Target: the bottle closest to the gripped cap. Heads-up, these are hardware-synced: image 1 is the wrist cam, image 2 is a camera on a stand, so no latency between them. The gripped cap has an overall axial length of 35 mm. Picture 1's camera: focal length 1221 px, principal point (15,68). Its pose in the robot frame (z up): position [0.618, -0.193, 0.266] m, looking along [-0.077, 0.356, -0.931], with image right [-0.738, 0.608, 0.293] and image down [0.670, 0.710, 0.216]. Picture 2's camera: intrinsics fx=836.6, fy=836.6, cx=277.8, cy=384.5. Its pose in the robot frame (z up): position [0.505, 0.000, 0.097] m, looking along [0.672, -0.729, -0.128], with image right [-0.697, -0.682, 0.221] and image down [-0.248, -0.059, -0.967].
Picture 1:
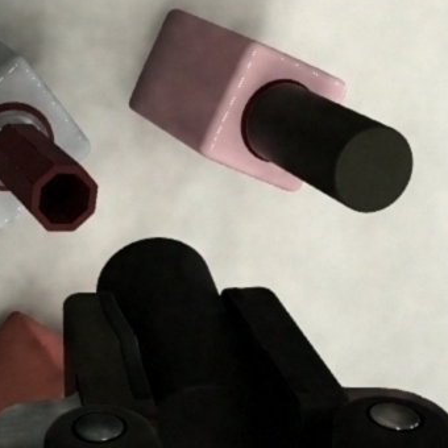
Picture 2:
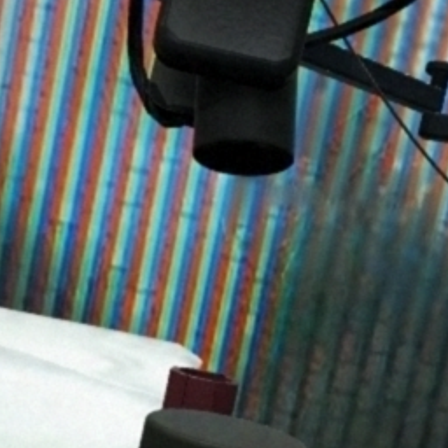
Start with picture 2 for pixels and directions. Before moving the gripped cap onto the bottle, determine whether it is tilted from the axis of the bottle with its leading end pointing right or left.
right

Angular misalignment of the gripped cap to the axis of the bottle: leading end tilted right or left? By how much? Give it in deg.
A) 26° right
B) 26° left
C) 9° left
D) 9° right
D

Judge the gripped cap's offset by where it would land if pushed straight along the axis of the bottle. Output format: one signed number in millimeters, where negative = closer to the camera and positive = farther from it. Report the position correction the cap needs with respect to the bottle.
1.0

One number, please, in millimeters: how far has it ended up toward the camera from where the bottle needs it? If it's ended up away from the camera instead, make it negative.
+1.0 mm

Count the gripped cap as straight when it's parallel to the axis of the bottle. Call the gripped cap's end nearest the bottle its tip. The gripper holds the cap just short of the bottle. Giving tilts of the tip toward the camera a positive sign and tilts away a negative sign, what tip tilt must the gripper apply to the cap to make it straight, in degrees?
-13°
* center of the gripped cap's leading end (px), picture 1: (153,287)
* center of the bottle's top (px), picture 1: (64,198)
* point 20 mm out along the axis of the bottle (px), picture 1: (106,238)
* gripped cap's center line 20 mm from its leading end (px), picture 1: (179,369)
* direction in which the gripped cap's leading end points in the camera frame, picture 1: [-0.07, -0.37, 0.93]
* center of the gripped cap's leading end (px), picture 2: (243,159)
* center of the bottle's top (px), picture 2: (206,375)
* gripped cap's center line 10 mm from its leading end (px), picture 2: (246,101)
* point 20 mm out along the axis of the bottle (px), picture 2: (230,260)
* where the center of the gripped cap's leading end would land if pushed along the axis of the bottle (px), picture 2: (197,374)
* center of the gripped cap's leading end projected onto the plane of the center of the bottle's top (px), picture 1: (69,206)

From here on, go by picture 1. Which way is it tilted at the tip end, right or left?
right

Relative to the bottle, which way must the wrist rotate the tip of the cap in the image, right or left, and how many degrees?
Left, 13 degrees
